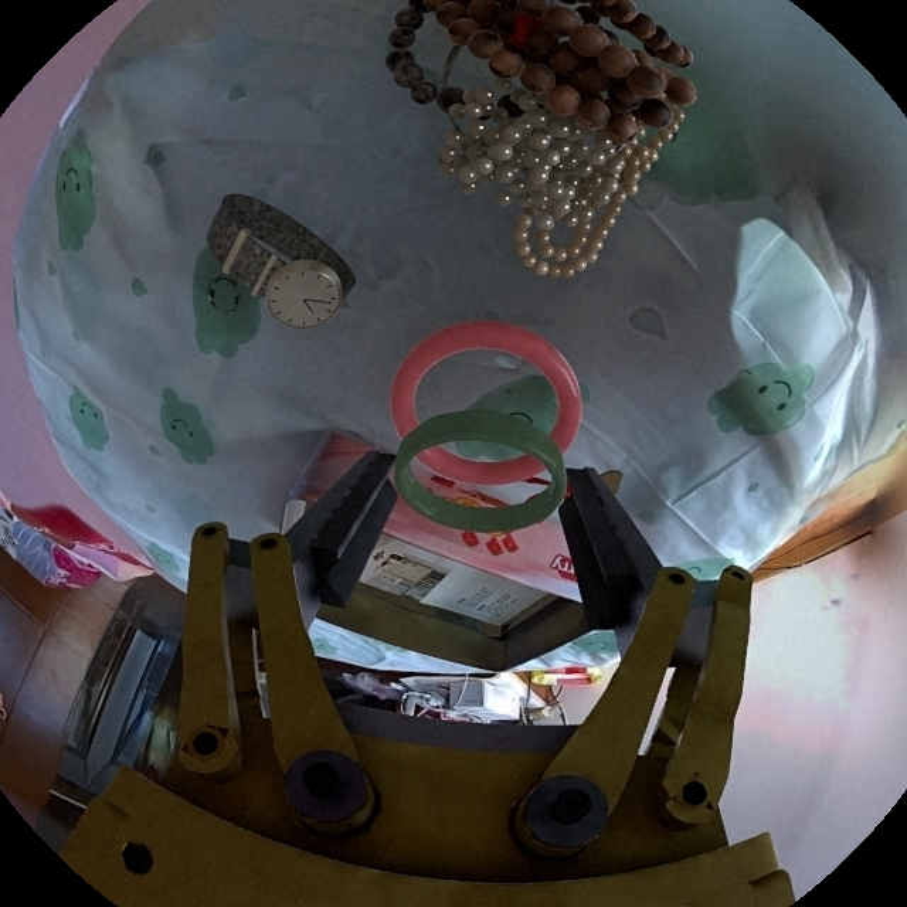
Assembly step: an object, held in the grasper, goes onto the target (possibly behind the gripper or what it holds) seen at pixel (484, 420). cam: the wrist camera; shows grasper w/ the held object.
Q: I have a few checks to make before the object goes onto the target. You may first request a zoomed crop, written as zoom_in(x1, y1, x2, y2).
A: zoom_in(290, 210, 650, 570)
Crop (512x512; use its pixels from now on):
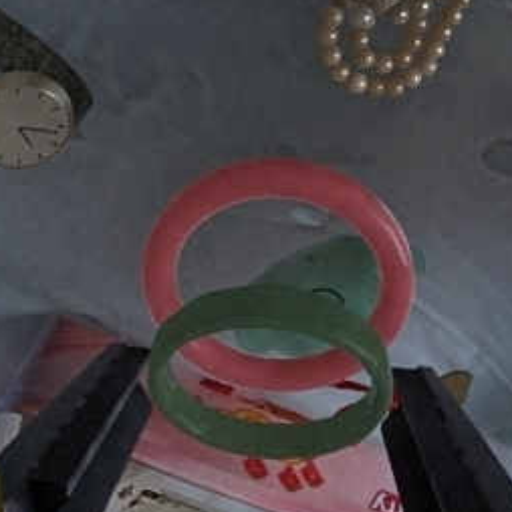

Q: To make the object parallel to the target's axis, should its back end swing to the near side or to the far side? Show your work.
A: If it were straight, the object would be seen about 43° from end-on
It's seen about 53° from end-on
Its back end leans 53 - 43 = 10° to the far side, so its leading end points to the near side
Final answer: near side

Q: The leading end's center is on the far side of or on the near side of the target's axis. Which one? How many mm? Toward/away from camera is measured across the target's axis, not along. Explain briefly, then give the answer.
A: Leading end at (271, 366), target at (276, 300)
Gap along the axis ≈ 18.4 mm
Pushed straight on, it lands at (274, 327)
Its miss has a component of 27.1 px to the far side
Scale that way ≈ 2.57 px/mm
Offset = 27.1 / 2.57 = 10.5 mm
Final answer: 10.5 mm to the far side
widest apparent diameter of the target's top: 267 px
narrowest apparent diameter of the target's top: 219 px
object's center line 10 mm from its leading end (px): (268, 395)
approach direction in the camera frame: [0.11, -0.65, 0.75]
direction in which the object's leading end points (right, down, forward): [0.13, -0.77, 0.63]
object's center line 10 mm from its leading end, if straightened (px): (269, 391)
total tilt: 10°
